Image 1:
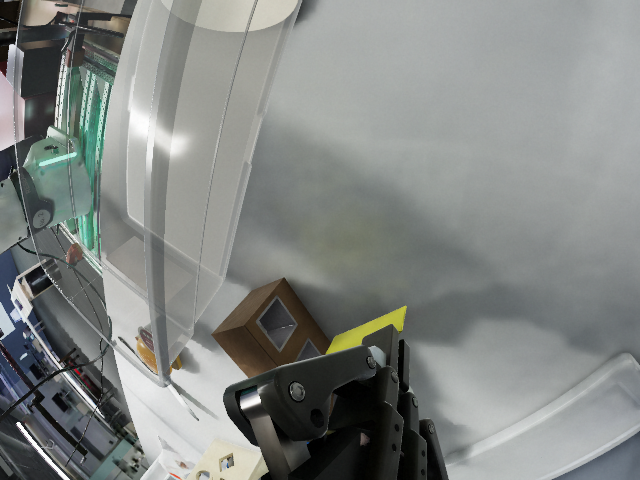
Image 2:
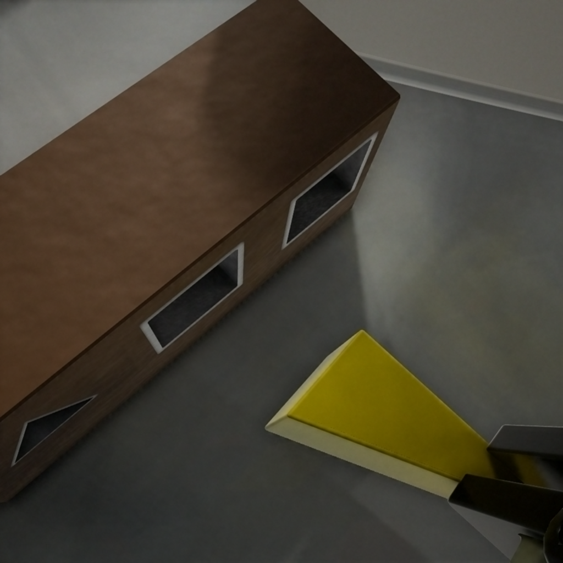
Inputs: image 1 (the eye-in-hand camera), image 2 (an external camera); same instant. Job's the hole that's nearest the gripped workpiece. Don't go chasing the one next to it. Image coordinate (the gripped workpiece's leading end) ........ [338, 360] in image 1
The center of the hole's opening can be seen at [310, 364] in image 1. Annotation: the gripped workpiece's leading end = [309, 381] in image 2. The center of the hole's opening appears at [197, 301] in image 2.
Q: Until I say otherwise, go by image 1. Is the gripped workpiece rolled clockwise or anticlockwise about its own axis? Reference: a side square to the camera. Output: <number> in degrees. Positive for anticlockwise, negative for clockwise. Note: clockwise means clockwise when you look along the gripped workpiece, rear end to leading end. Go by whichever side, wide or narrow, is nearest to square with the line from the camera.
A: 31
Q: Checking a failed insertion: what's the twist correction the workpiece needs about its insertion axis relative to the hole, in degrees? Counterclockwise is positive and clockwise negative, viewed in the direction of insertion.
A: 6°
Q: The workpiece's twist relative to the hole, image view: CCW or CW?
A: CW
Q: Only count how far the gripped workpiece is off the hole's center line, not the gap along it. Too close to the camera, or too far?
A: Too close.
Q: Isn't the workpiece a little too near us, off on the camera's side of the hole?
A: Yes
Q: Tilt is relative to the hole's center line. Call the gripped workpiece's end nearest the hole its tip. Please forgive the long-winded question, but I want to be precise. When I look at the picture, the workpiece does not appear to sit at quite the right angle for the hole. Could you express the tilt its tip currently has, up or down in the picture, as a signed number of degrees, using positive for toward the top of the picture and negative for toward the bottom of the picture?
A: -6°
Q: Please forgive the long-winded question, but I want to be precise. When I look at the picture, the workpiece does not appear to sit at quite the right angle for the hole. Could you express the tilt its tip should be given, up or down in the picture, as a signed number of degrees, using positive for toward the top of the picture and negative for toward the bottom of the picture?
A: +6°
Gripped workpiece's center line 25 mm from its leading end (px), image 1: [367, 350]
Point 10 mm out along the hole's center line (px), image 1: [320, 362]
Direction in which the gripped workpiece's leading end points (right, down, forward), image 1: [-0.75, 0.47, 0.46]
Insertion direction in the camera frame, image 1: [-0.78, 0.37, 0.50]
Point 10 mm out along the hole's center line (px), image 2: [224, 331]
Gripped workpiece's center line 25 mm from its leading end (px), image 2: [391, 457]
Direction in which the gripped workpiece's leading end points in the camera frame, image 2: [-0.73, -0.68, 0.09]
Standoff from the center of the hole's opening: 33.4 mm
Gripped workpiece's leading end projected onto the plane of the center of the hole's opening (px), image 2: [214, 277]
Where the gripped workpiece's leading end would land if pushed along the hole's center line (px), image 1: [303, 366]
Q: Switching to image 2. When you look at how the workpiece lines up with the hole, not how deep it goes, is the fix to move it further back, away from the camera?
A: Yes
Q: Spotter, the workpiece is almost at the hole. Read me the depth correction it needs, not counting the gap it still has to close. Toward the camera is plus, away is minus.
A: -6.7 mm
